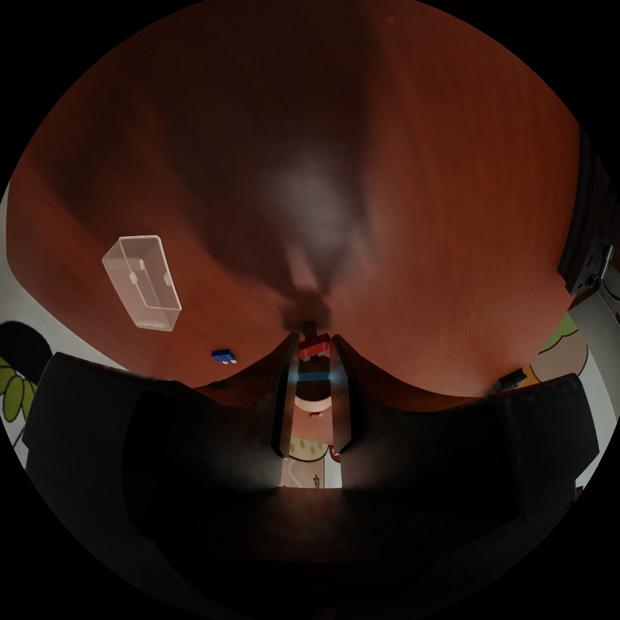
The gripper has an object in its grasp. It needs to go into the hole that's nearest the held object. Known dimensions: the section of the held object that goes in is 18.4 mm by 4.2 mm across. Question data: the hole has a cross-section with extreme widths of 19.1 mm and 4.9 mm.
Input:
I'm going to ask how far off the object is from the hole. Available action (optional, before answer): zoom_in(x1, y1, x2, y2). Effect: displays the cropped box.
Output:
zoom_in(260, 290, 360, 390)
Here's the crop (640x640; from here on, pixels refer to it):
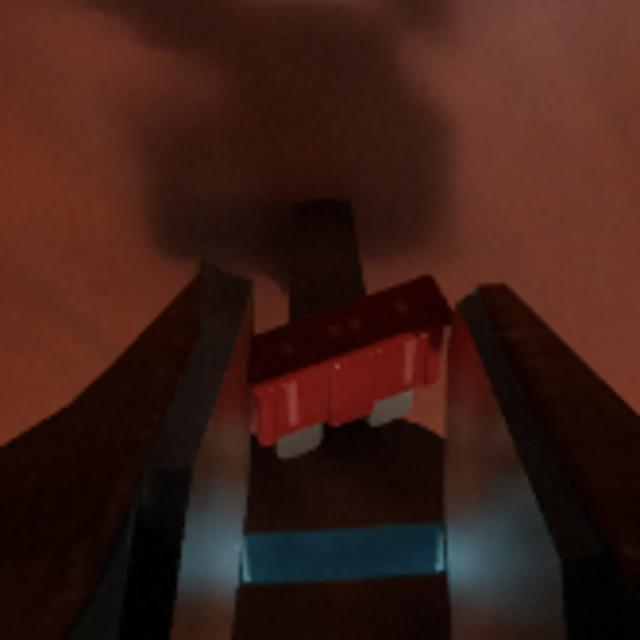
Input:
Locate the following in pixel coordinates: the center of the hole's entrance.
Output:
[342, 554]
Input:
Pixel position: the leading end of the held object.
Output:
[343, 435]
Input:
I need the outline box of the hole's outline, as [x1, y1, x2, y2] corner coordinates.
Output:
[241, 525, 444, 582]
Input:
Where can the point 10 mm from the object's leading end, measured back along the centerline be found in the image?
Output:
[344, 384]
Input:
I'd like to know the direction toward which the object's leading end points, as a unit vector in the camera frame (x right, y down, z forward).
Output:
[0.01, 0.66, 0.75]
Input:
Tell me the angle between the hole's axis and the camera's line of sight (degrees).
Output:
24.7
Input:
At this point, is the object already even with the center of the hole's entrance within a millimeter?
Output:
yes
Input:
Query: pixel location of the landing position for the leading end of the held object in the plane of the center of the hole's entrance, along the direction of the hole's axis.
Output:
[343, 436]
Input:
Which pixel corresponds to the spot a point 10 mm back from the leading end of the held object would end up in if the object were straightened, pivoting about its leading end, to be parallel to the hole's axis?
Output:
[342, 383]
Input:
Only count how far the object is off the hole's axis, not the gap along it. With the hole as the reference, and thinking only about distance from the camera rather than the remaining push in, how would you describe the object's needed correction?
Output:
Closer to the camera
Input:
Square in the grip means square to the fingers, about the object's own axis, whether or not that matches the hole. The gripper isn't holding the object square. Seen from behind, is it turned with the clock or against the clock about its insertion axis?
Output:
It's turned against the clock.
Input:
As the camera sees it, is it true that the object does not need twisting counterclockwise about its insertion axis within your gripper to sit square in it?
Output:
Yes
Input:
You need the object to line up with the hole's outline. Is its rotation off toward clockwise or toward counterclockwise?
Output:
It's off toward counterclockwise.
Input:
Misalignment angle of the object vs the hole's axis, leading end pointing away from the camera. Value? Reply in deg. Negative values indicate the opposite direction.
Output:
0.5
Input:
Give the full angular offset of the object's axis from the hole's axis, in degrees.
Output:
1.2
